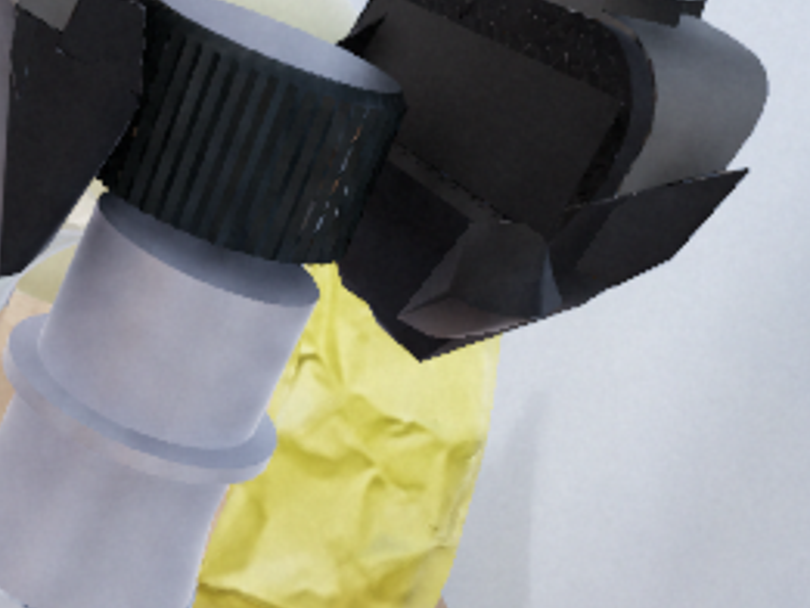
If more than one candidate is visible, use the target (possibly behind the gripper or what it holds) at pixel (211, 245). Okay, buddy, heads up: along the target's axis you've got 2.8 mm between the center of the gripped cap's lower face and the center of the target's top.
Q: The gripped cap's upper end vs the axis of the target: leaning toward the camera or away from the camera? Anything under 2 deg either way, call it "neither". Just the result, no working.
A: neither
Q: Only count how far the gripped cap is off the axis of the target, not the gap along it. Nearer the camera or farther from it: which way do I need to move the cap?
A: Nearer the camera.
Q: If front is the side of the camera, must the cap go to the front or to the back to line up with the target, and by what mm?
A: To the front, 7.2 mm.
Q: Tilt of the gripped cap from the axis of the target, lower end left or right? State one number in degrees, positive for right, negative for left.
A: 3
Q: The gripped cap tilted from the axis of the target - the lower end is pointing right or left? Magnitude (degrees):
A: 3 deg right
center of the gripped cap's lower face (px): [216, 201]
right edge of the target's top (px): [321, 295]
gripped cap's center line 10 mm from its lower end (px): [248, 119]
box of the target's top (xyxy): [98, 188, 318, 306]
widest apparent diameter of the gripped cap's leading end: 281 px
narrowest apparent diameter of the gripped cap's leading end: 75 px
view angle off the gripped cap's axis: 75 deg
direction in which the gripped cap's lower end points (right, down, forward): [-0.37, 0.88, 0.30]
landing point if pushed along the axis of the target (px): [206, 223]
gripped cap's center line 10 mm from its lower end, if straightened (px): [252, 121]
